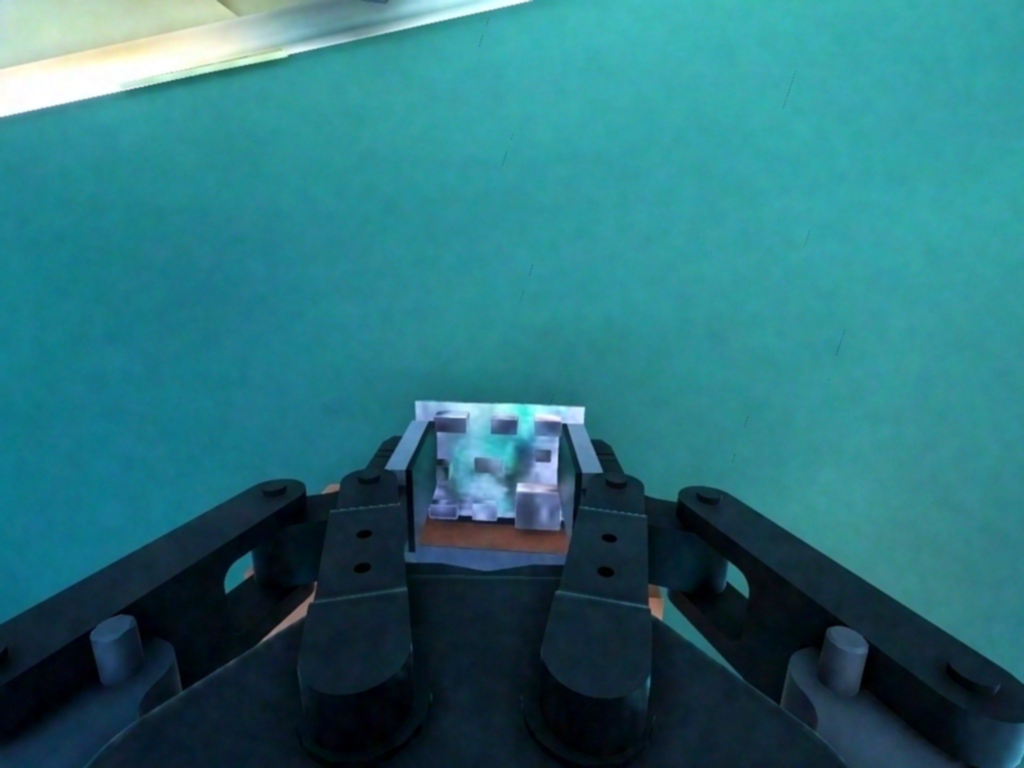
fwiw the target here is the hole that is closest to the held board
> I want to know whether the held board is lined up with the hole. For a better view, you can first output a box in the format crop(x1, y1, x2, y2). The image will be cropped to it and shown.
crop(330, 290, 700, 660)
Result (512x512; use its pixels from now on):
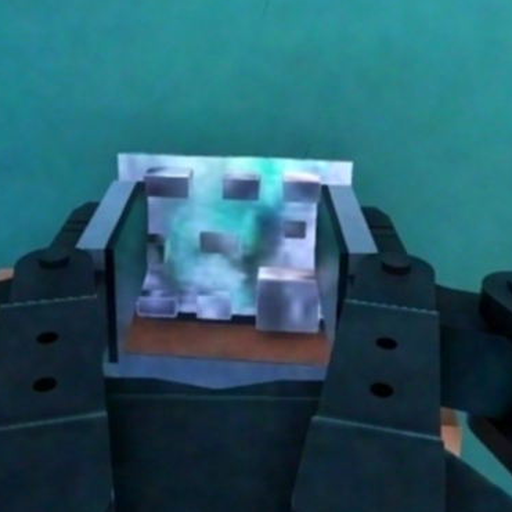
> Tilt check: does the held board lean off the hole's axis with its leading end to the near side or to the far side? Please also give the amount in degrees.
far side, 0.1 degrees
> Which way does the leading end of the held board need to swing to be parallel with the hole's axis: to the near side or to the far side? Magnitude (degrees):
near side, 0.1 degrees
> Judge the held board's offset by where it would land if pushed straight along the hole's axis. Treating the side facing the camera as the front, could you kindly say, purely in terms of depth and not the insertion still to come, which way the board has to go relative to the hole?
Toward the back
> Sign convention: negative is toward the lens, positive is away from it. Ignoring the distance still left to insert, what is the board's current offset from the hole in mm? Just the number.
-8
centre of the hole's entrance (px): [246, 311]
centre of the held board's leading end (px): [231, 321]
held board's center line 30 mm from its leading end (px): [232, 197]
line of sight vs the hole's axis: 62.0 degrees
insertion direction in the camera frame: [-0.03, 0.97, 0.24]
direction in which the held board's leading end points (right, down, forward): [-0.02, 0.97, 0.24]
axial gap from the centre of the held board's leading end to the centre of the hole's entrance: 2 mm
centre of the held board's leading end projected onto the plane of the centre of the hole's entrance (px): [230, 328]
